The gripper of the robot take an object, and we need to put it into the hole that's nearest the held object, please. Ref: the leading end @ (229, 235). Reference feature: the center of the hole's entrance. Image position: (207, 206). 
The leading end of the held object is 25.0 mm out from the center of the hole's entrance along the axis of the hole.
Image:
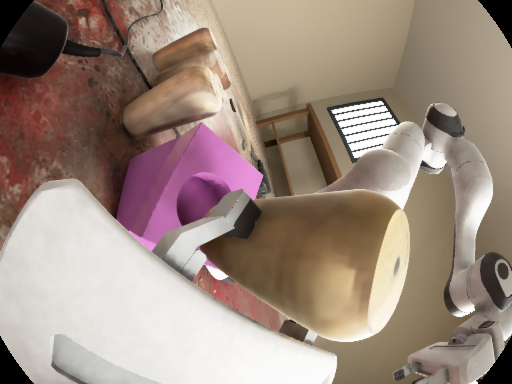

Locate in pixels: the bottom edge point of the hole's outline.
(205, 240)
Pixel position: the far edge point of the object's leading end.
(256, 236)
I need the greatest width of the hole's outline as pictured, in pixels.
68 px
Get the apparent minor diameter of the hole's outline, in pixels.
57 px
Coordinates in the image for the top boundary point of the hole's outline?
(211, 172)
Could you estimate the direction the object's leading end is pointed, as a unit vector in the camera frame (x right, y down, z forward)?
[-0.57, 0.05, 0.82]
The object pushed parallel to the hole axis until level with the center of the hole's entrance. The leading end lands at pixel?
(212, 232)
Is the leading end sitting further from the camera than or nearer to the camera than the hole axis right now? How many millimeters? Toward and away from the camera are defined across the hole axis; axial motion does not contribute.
further, 8 mm
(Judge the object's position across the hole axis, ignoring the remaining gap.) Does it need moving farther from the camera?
No.
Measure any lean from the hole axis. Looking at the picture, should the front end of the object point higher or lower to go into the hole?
lower
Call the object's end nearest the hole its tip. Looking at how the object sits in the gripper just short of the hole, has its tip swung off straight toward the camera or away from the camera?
Its tip has swung 11° away from the camera.
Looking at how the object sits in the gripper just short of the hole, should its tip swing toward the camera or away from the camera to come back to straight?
Its tip should swing 11° toward the camera.
